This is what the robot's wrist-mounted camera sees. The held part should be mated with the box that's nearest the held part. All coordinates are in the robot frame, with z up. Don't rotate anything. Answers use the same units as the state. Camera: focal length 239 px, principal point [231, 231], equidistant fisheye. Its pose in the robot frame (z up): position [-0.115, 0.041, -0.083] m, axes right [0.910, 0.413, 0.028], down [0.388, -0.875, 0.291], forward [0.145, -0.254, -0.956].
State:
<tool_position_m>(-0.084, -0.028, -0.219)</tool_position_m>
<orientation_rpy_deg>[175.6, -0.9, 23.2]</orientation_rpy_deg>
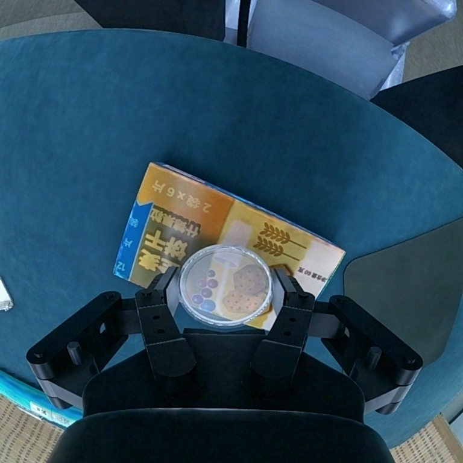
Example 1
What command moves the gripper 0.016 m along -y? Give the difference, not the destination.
(0.000, -0.016, 0.000)

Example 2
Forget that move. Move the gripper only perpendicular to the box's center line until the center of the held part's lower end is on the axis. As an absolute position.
(-0.086, -0.019, -0.219)
